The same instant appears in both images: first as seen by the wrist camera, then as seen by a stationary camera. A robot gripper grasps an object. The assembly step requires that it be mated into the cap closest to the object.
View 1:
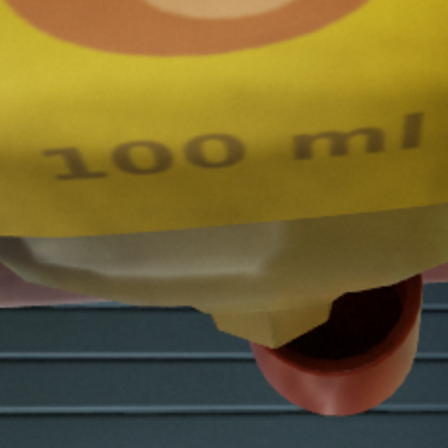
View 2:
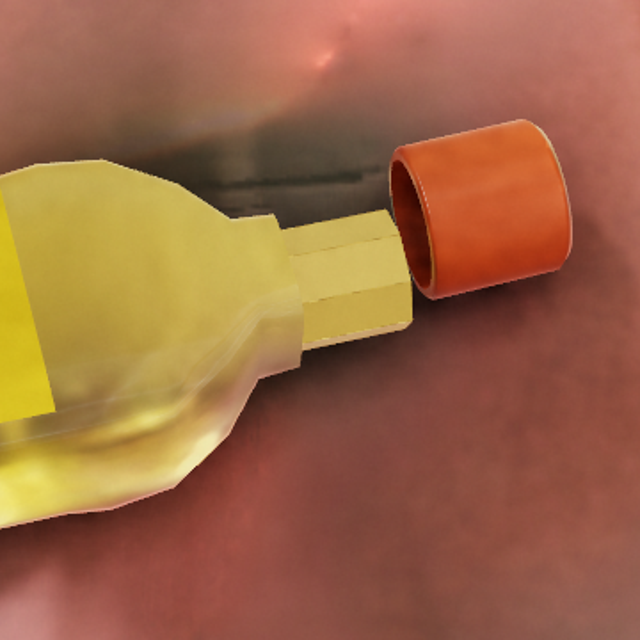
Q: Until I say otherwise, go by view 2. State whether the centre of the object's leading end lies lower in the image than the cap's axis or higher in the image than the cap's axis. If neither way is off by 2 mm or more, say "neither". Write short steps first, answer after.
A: Leading end at (395, 269), cap at (411, 224)
Gap along the axis ≈ 4.1 mm
Pushed straight in, it lands at (425, 262)
Its miss has a component of 39.7 px toward the bottom of the picture
Scale that way ≈ 7.74 px/mm
Offset = 39.7 / 7.74 = 5.1 mm
Final answer: lower

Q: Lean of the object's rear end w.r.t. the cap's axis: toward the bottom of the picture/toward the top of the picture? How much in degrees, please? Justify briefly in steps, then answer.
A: Leading end at (395, 269)
30 mm back along its center line: (165, 315)
If it were straight, that would be at (167, 323)
The difference has a component of 7.7 px toward the top of the picture
At about 7.99 px/mm, that's 7.7 / 7.99 = 1.0 mm
Its rear end leans asin(1.0 / 30) = 2° that way, so its leading end points toward the bottom of the picture
Final answer: up, 2 degrees

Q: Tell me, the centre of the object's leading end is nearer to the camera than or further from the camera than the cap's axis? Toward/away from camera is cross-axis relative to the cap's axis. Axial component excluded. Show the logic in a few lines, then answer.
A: View 2: leading end at (395, 269), cap at (411, 224)
View 1: leading end at (267, 269), cap at (326, 275)
Let g be the gap along the axis, d the offset away from view 2's camera, and s the offset downward in view 2
s ≈ 5.1 mm
In view 2 it looks 3.2 mm out along the axis: 0.98 g + 0.22 d = 3.2
In view 1 it looks 1.0 mm out along the axis: 0.31 g + 0.82 d + 0.48 s = 1.0
Solving: g = 4.0 mm, d = -3.3 mm
Final answer: nearer
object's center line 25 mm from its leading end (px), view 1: (251, 181)
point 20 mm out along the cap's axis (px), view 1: (318, 205)
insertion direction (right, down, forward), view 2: [0.94, -0.21, 0.26]
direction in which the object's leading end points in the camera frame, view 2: [0.95, -0.18, 0.27]
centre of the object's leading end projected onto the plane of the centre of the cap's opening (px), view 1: (270, 281)
